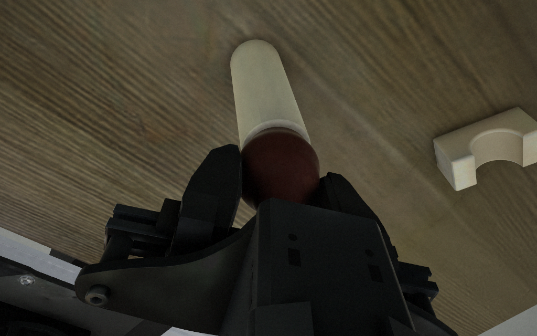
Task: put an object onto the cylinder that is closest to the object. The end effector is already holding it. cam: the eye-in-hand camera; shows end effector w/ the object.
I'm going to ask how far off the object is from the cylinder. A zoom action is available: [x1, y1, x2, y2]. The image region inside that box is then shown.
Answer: [200, 80, 340, 220]
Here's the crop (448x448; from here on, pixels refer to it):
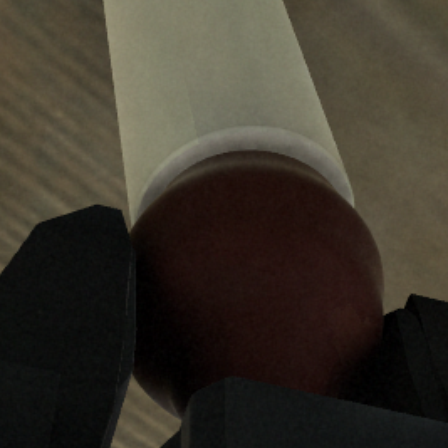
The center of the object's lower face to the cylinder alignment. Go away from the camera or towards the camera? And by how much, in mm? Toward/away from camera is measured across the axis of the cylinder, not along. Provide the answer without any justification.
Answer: Away, 1.7 mm
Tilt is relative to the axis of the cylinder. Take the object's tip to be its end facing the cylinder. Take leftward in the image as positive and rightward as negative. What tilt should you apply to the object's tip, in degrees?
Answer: 8°
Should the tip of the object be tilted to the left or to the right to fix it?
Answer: The tip should be tilted to the left.
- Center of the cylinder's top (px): (245, 227)
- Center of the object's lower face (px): (249, 232)
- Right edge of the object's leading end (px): (350, 216)
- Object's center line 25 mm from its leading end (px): (250, 366)
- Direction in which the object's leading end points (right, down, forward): [0.01, -0.63, 0.78]
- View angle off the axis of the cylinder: 36°
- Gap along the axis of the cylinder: 3.5 mm
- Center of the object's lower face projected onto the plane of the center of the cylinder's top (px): (245, 217)
